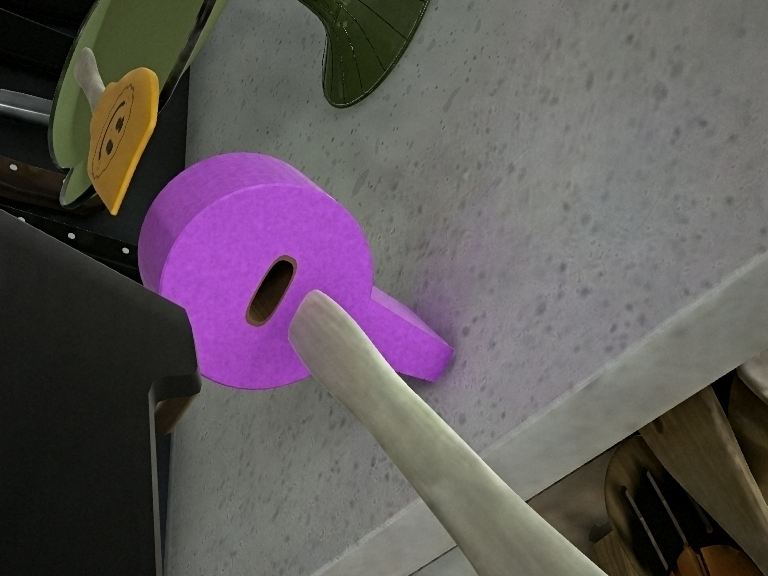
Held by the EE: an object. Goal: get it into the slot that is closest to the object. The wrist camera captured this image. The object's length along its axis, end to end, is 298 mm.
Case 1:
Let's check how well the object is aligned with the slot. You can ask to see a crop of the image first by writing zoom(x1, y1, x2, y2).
zoom(200, 260, 400, 460)
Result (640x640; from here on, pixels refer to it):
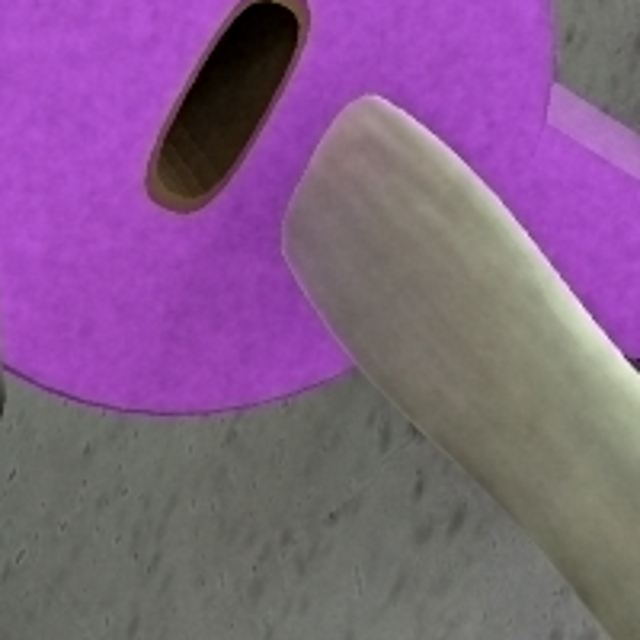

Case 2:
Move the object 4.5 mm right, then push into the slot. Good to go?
No. That move goes the wrong way. Tilt the object's rear end 3° right and 6° down in the image, pivoting on its leading end. Shift the object 4.5 mm left. Then push it straight in.
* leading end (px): (327, 167)
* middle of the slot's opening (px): (227, 100)
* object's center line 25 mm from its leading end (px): (395, 247)
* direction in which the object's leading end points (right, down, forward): [-0.33, -0.27, 0.91]
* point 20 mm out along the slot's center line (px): (285, 174)
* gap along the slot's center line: 18.9 mm
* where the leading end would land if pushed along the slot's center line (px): (270, 97)
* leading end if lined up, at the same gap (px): (282, 170)
